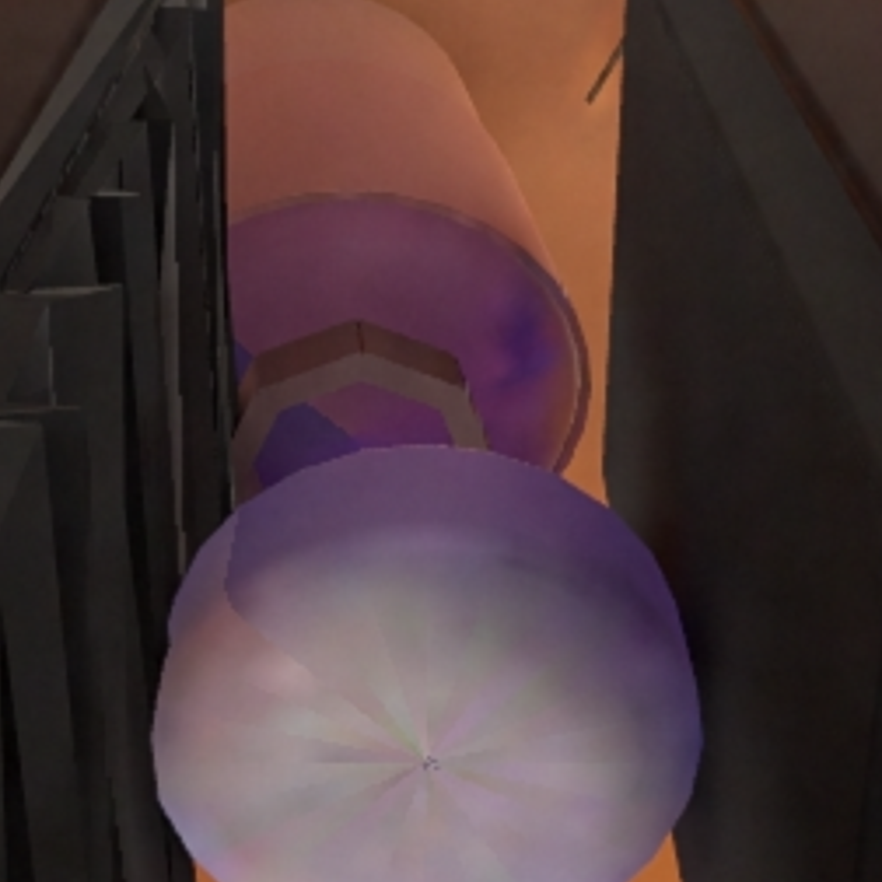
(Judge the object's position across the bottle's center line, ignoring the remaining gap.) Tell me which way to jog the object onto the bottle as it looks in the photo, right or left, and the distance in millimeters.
Left, 1.8 millimeters
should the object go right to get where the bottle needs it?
no
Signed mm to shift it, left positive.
1.8 mm
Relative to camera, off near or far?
Near
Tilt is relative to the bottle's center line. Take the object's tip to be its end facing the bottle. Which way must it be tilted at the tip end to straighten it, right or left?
left
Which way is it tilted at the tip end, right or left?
right
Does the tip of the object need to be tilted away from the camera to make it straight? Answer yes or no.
no
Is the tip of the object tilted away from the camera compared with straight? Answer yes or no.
yes
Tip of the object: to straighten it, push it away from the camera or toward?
Toward
